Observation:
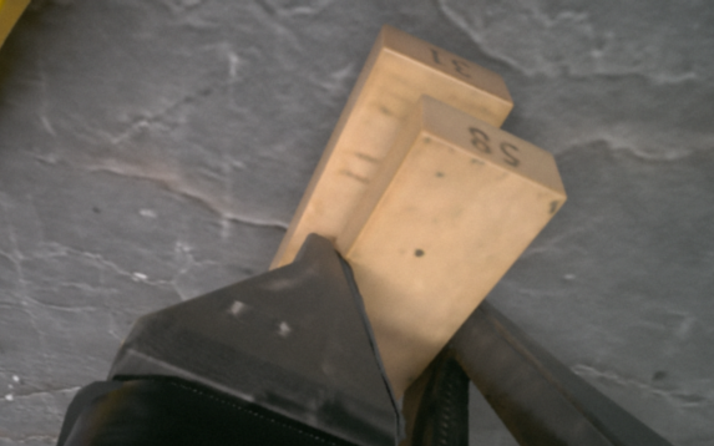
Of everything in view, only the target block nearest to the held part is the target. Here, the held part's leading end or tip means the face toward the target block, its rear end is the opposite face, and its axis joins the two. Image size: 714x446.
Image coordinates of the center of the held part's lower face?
[379, 283]

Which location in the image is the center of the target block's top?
[354, 246]

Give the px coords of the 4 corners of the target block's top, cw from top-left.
[382, 42], [518, 103], [335, 384], [237, 347]

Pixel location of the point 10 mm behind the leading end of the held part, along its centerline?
[377, 316]

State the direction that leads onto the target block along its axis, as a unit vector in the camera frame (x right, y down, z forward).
[0.15, -0.61, 0.78]

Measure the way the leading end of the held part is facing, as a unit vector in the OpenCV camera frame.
[0.16, -0.63, 0.76]

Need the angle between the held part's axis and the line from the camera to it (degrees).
38 degrees

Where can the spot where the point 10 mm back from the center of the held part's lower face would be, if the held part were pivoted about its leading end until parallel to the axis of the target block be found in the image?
[378, 315]

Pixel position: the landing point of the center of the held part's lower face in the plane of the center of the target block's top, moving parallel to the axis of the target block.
[380, 265]

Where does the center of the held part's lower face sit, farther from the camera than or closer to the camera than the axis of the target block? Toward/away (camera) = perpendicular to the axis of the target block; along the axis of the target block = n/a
farther

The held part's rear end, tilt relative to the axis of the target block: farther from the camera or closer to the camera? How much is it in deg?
farther, 2 degrees

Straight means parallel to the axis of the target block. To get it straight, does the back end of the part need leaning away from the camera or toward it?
Toward the camera

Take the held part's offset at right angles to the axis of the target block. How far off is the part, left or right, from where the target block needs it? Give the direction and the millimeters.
5.4 mm right

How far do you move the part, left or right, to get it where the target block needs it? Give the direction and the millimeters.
5.4 mm left

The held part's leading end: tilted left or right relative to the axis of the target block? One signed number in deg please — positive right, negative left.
1

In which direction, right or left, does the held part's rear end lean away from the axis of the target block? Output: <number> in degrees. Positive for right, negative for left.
-1

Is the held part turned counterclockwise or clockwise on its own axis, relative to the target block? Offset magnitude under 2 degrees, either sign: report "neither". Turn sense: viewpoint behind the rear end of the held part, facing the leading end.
neither

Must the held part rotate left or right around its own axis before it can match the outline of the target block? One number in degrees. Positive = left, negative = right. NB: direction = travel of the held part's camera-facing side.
1
